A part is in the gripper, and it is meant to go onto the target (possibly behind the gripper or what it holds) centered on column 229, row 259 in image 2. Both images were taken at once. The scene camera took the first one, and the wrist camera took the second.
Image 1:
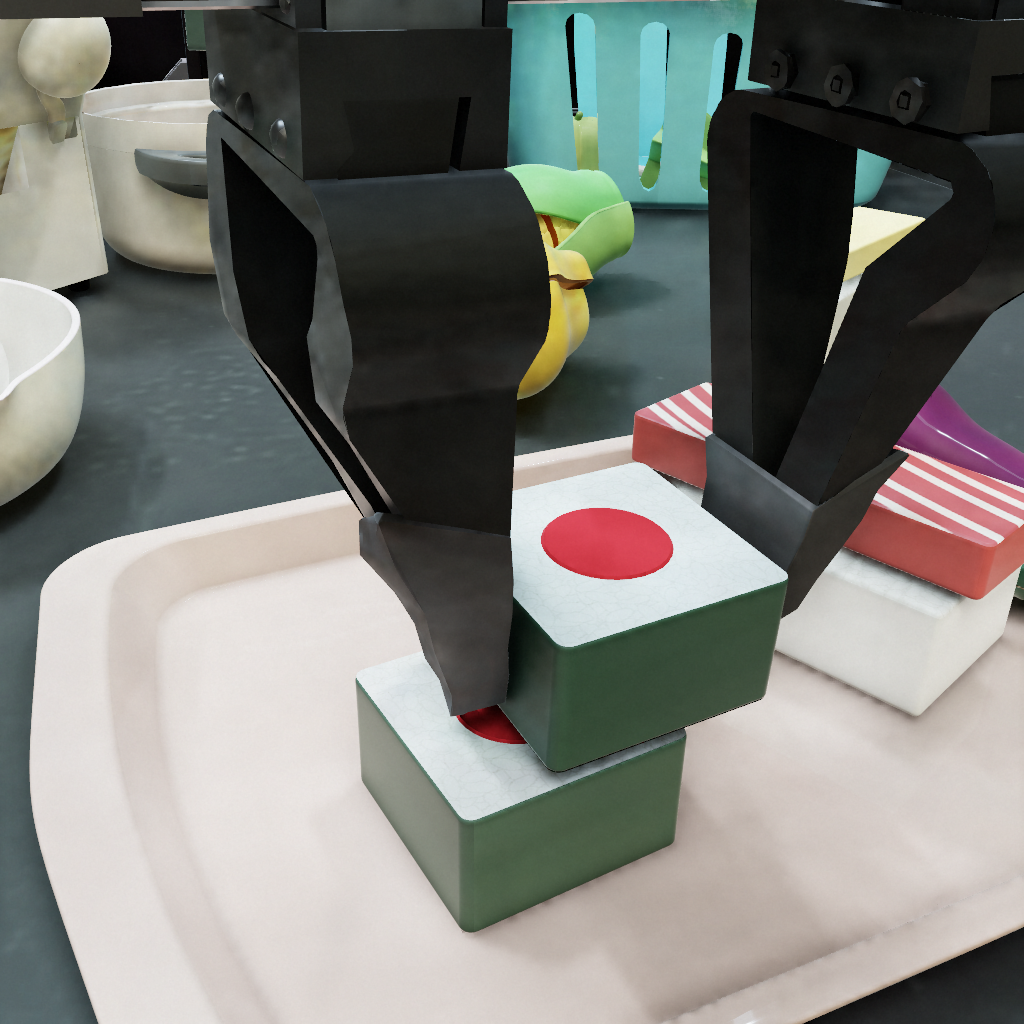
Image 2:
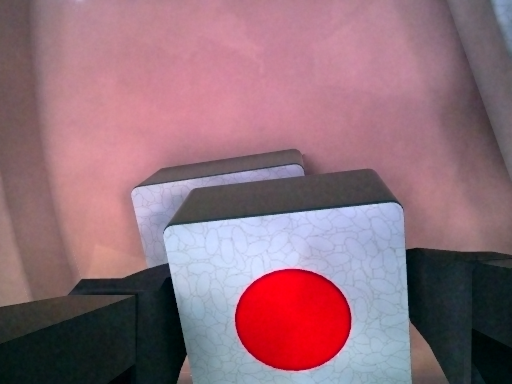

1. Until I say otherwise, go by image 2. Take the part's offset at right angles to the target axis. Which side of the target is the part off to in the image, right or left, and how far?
Right, 12.8 mm

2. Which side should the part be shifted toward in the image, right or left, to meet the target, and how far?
Left, 12.8 mm

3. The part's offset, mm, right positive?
12.8 mm

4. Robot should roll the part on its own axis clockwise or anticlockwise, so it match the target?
anticlockwise

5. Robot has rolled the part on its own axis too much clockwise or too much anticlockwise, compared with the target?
clockwise

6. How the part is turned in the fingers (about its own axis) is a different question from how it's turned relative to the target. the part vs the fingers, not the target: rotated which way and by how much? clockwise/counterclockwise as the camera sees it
counterclockwise, 2°

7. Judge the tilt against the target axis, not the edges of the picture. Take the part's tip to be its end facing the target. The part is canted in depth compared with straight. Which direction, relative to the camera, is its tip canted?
Toward the camera

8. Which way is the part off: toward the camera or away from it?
Toward the camera, 2.5 mm.
